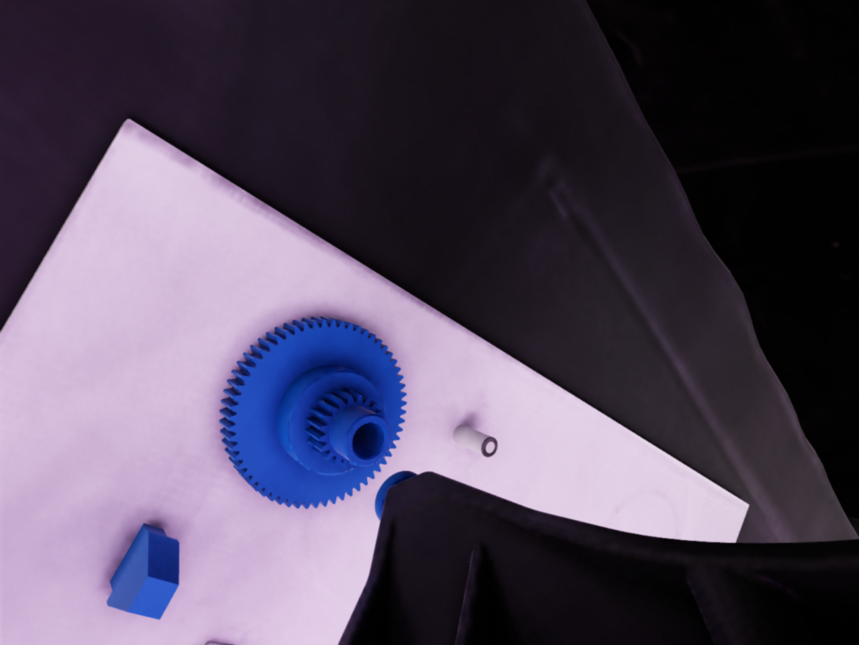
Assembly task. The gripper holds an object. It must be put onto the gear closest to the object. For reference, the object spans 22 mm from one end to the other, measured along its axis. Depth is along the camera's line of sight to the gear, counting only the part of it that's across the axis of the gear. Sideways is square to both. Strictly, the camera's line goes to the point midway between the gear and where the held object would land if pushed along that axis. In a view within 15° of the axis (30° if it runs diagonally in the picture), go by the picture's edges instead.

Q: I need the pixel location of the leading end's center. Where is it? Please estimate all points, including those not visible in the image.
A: [399, 498]
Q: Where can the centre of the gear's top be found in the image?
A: [369, 440]
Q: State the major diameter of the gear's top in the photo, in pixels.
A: 55 px
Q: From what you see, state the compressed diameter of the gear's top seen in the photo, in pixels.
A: 45 px
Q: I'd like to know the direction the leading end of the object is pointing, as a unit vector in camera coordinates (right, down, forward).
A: [-0.54, -0.14, 0.83]
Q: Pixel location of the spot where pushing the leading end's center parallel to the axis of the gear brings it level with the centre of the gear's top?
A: [356, 469]
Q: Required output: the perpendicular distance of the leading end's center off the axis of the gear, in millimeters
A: 9 mm
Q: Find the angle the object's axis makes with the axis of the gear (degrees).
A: 1.3 degrees
